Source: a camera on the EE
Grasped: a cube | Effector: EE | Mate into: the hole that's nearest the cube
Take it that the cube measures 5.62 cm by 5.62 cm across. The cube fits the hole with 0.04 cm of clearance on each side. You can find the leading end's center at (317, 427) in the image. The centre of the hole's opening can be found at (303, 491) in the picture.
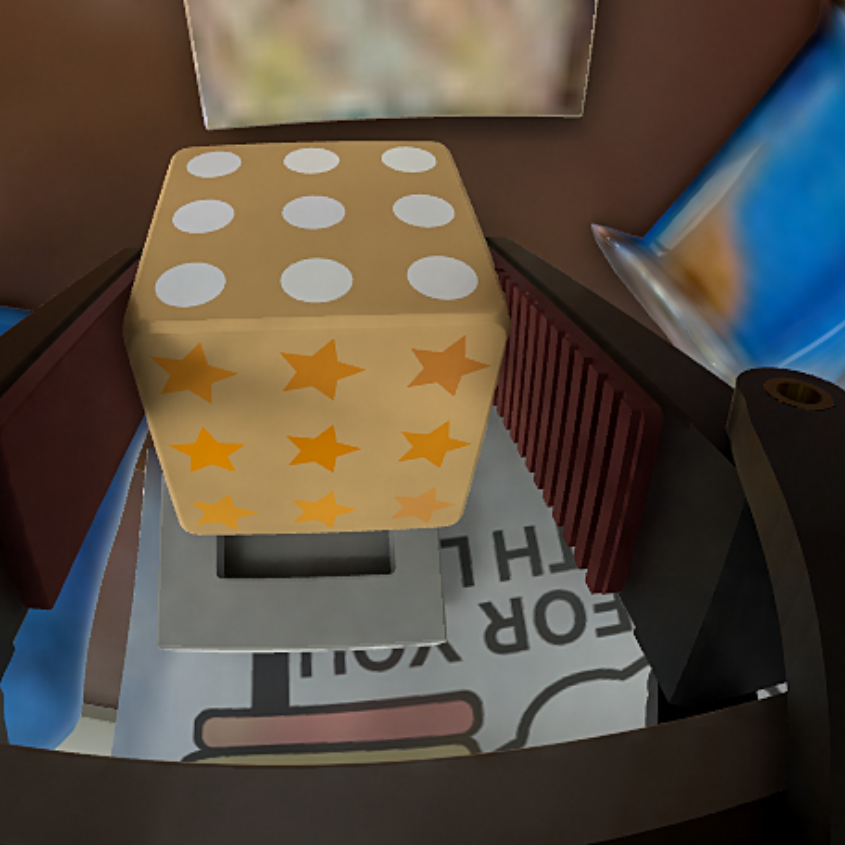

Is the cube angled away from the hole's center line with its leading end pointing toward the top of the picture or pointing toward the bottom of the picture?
Down
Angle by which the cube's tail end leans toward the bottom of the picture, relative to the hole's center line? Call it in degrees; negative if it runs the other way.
-19
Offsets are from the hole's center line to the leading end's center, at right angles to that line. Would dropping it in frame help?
No
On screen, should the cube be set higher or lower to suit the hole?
higher
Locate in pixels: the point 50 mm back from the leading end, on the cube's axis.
(314, 242)
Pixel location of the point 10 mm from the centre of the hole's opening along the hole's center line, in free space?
(302, 482)
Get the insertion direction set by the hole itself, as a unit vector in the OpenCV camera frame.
[0.00, 0.45, 0.89]
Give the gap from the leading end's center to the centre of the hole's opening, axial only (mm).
72.4 mm
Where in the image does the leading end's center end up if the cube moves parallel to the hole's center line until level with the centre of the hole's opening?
(321, 506)
